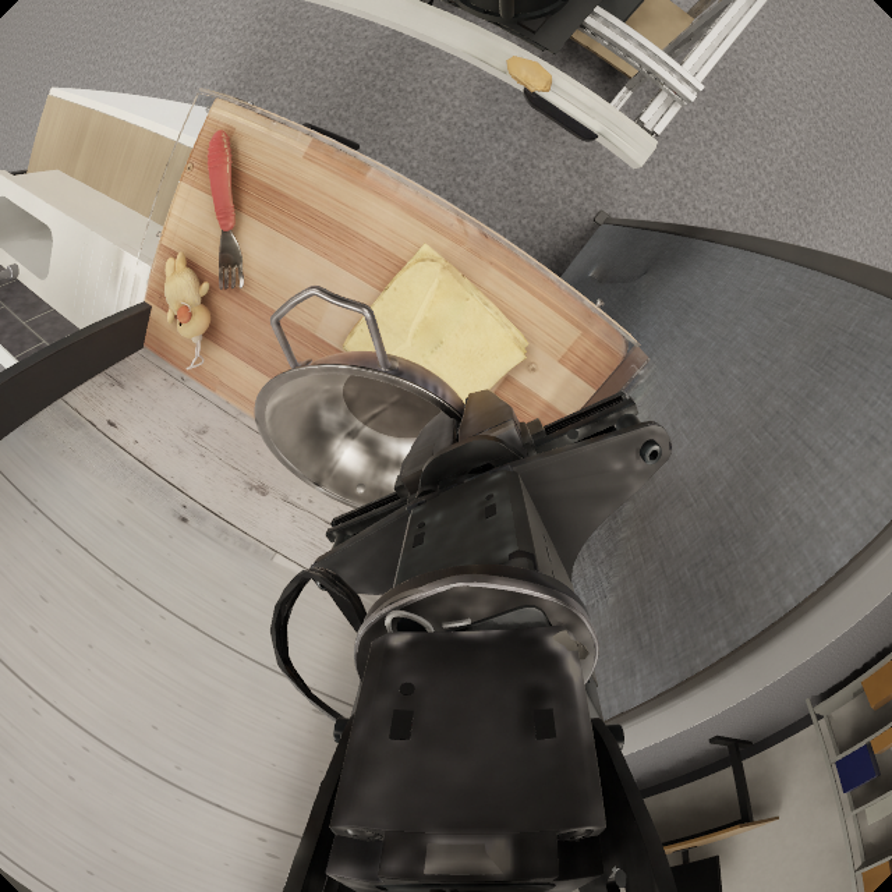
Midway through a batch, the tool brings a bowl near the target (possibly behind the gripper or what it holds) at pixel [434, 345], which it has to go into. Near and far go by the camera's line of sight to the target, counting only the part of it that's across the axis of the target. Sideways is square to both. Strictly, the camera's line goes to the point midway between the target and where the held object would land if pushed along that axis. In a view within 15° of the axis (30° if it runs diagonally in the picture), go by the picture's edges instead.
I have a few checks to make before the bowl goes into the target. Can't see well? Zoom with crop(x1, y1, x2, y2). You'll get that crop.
crop(260, 70, 680, 490)
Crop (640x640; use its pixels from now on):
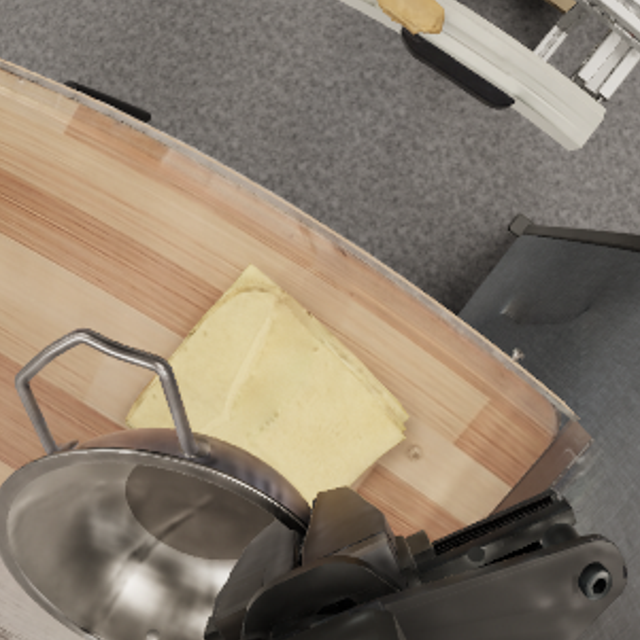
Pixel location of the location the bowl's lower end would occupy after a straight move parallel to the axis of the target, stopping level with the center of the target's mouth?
(267, 383)
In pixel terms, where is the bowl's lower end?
(198, 506)
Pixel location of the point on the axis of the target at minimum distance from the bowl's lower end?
(197, 563)
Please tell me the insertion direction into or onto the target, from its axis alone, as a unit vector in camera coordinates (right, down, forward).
[0.12, -0.51, 0.85]
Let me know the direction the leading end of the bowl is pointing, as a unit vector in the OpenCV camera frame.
[0.20, -0.78, 0.59]
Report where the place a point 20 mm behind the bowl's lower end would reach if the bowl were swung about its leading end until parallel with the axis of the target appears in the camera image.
(181, 539)
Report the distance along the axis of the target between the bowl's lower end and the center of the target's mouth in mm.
Hard to tell at this size: about 131 to 164 mm. A closer look would settle it.
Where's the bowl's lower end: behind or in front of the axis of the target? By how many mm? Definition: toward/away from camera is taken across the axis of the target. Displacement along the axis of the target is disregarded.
18 mm in front
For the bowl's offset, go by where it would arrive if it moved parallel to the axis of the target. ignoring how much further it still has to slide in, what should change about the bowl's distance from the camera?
make it farther
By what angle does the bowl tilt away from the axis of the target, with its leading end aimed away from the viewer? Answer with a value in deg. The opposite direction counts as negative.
-21.4
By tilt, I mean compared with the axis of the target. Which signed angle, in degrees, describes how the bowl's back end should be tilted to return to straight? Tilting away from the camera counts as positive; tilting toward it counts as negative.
-21.4°
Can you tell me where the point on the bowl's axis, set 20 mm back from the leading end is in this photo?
(177, 560)
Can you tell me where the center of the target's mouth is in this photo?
(265, 419)
